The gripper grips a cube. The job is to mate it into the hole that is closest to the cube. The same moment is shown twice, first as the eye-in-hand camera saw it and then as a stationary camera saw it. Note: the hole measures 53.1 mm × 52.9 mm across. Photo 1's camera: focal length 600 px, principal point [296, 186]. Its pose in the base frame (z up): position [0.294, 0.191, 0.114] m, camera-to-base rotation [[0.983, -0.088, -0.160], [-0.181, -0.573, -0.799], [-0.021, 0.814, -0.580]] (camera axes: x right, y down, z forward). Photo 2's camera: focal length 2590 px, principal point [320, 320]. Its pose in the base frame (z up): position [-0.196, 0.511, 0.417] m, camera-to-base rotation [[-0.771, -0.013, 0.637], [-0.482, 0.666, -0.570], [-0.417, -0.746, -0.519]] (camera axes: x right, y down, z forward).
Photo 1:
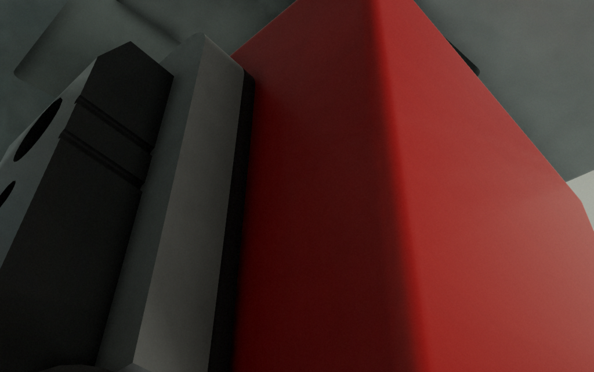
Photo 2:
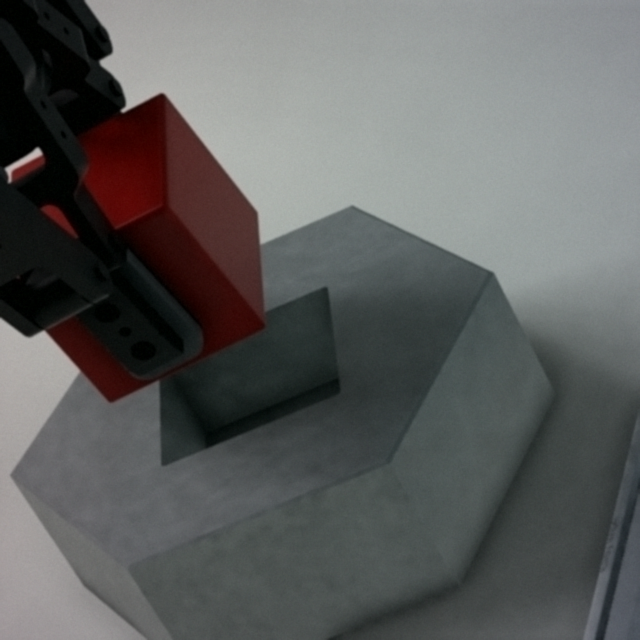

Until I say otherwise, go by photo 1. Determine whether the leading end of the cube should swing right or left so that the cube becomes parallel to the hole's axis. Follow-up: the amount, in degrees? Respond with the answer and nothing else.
1° left
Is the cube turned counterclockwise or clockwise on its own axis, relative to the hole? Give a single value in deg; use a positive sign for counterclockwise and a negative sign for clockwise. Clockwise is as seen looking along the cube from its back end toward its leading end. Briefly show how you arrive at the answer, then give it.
Across its leading end, its midline runs from [216, 257] to [493, 91]
Matched to the hole, that would run from [224, 261] to [485, 83]
So it's rolled about 4° clockwise
So: -4
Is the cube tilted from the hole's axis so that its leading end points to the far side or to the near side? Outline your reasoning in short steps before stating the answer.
If it were straight, the cube would be seen about 55° from end-on
It's seen about 46° from end-on
Its back end leans 55 - 46 = 9° to the near side, so its leading end points to the far side
So: Far side
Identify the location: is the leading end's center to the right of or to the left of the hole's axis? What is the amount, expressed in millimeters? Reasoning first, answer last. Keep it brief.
Leading end at [334, 186], hole at [244, 73]
Gap along the axis ≈ 20.1 mm
Pushed straight in, it lands at [332, 84]
Its miss has a component of 88.8 px right
Scale that way ≈ 6.27 px/mm
Offset = 88.8 / 6.27 = 14.2 mm
So: 14.2 mm right
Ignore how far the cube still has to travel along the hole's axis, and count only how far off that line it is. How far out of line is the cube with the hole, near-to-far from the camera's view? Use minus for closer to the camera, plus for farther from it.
+1.4 mm
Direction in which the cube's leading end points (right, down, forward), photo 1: [0.03, -0.71, 0.70]
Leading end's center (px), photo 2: [185, 307]
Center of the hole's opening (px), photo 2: [246, 374]
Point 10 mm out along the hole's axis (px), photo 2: [230, 347]
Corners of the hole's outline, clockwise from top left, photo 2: [158, 356], [327, 285], [340, 393], [161, 467]
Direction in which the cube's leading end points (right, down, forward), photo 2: [0.50, 0.63, 0.59]
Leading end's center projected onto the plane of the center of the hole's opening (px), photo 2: [218, 361]
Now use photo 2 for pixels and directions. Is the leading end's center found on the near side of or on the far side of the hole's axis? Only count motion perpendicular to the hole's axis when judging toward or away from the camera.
Far side
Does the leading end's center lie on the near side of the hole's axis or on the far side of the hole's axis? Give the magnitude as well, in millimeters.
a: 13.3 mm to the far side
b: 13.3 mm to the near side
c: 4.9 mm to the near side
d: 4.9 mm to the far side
a
